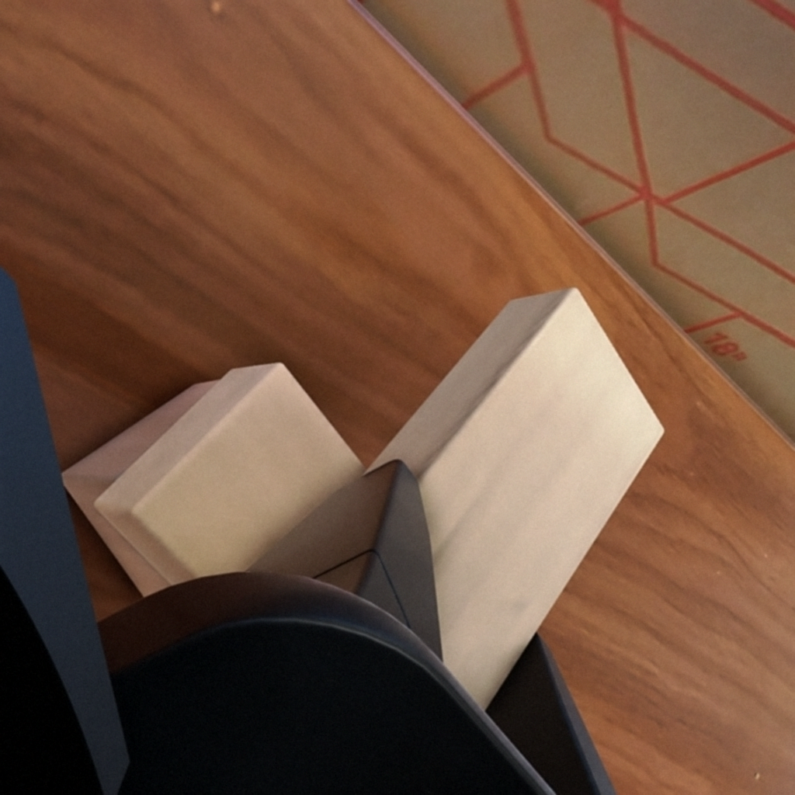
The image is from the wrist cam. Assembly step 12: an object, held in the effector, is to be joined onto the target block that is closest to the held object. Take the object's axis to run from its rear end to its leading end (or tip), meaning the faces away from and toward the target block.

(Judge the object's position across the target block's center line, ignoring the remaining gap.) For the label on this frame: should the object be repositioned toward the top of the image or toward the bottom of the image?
Top
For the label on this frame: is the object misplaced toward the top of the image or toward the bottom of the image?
Bottom
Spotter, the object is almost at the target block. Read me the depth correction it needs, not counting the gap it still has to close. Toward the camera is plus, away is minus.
+18 mm
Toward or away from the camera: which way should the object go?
Toward the camera
